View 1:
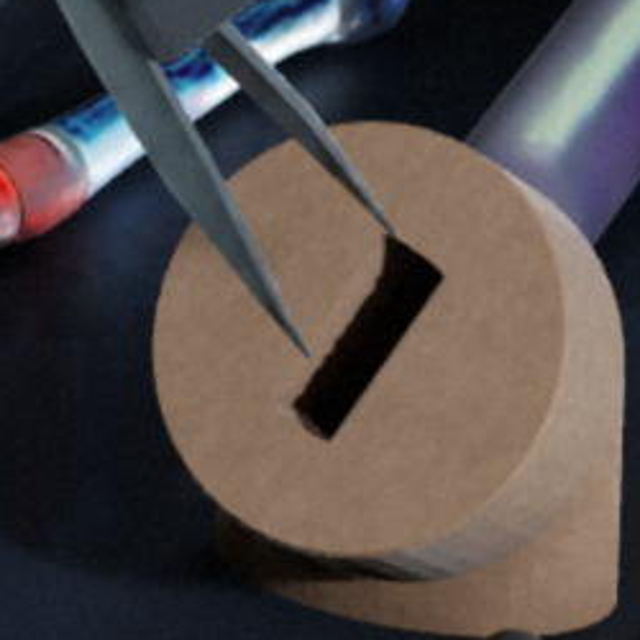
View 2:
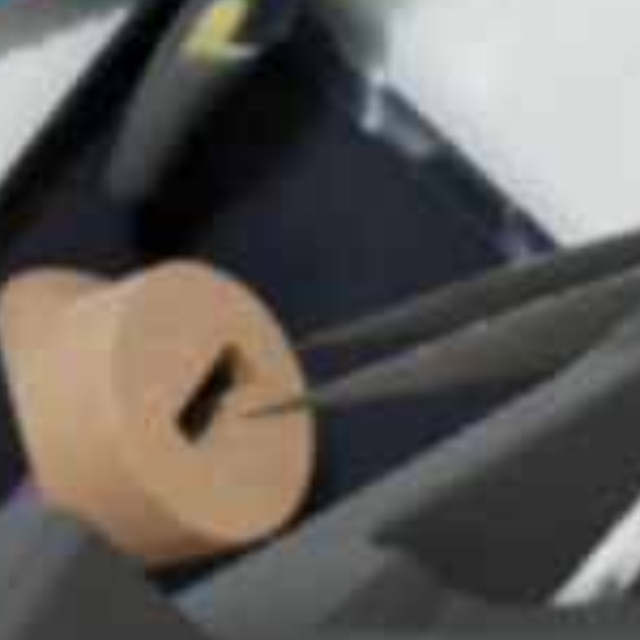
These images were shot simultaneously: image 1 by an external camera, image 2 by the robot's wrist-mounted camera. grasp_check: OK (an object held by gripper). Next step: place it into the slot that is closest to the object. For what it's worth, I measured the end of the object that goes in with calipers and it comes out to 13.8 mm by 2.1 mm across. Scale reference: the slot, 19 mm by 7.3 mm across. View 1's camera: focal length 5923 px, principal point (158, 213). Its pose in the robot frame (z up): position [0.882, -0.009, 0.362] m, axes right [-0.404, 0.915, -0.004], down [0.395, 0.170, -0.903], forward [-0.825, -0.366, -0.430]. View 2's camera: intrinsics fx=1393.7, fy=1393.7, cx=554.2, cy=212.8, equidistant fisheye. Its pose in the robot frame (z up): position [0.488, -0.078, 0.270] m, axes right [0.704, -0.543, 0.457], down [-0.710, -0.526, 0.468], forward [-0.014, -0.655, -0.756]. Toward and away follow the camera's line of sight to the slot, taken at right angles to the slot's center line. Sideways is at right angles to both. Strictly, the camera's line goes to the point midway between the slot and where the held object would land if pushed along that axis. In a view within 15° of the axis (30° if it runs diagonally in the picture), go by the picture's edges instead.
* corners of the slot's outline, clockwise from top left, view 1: (385, 229), (446, 273), (326, 445), (266, 400)

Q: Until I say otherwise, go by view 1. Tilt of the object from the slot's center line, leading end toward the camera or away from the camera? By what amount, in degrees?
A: away, 1.1 deg
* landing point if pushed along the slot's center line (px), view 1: (391, 316)

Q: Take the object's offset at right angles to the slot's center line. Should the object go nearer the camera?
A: No

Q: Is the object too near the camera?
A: Yes

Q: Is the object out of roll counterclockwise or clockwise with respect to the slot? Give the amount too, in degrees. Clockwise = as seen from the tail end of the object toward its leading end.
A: counterclockwise, 2.9 deg

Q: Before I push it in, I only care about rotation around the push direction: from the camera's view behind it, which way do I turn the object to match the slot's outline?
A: Clockwise
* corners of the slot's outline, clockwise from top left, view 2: (231, 339), (260, 378), (205, 463), (173, 422)
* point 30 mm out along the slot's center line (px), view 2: (387, 338)
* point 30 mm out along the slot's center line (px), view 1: (249, 281)
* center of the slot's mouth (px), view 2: (218, 399)
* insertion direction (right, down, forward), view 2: [-0.84, 0.33, 0.43]
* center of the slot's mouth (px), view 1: (356, 337)
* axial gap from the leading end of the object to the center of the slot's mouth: 12 mm

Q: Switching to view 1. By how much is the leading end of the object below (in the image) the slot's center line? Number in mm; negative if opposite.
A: -3

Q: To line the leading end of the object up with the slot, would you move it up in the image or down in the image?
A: down
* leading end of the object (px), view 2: (264, 382)
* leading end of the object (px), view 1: (351, 294)

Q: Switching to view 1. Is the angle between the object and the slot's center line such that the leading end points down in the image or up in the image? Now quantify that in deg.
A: down, 8.7 deg

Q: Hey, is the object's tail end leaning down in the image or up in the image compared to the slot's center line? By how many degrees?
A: up, 8.7 deg
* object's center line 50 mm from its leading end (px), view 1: (217, 116)
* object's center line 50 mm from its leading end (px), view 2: (575, 303)
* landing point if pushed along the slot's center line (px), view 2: (200, 405)

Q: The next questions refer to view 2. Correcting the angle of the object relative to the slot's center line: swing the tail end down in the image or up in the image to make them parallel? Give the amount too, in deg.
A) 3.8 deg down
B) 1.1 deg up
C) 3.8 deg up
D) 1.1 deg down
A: C

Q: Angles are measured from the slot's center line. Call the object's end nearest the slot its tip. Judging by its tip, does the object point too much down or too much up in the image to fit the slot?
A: up
